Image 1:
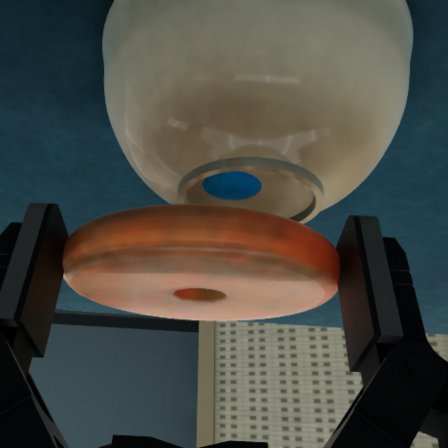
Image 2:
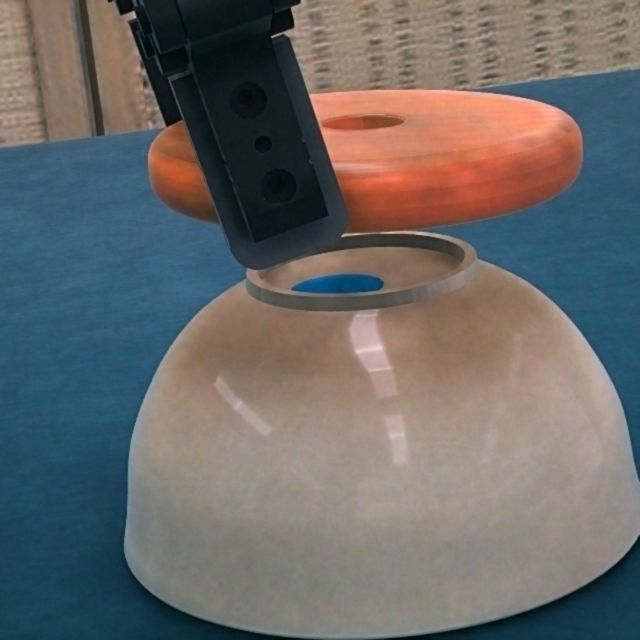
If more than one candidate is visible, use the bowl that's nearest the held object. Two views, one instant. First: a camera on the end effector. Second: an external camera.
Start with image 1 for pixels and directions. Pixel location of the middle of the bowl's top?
(249, 204)
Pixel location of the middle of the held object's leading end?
(201, 255)
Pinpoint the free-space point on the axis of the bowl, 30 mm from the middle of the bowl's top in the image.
(247, 286)
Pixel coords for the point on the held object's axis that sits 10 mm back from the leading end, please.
(200, 284)
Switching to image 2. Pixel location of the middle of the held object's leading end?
(366, 187)
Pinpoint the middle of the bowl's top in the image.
(360, 261)
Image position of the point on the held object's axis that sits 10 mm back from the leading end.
(364, 140)
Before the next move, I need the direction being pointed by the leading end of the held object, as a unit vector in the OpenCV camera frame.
[0.05, 0.96, 0.28]
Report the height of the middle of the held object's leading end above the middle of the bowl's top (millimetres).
20.1
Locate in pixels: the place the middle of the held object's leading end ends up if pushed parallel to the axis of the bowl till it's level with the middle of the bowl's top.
(373, 280)
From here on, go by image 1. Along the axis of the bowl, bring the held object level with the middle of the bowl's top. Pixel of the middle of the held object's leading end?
(205, 201)
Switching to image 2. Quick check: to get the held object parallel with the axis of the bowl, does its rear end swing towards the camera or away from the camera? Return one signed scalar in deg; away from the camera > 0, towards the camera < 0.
-1.4
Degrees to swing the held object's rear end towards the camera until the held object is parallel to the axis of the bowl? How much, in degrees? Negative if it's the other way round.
+1.4
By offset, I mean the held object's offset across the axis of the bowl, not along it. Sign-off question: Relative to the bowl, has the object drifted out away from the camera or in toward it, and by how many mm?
In toward the camera, 15.3 mm
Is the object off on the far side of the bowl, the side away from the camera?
No
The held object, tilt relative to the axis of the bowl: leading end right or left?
Left
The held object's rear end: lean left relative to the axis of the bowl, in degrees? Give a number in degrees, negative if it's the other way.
-2.3
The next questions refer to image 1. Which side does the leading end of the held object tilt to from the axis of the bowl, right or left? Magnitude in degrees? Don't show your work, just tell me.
0.9° left
